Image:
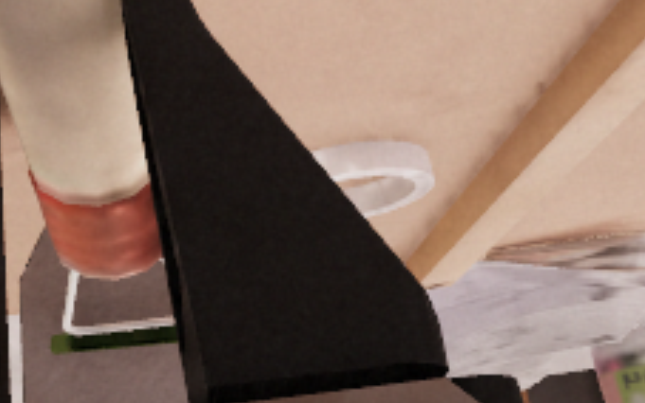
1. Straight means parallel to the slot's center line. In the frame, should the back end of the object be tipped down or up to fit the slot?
down
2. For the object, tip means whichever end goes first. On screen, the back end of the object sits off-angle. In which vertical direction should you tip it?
Down
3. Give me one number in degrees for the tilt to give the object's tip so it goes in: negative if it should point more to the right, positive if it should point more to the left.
+3°
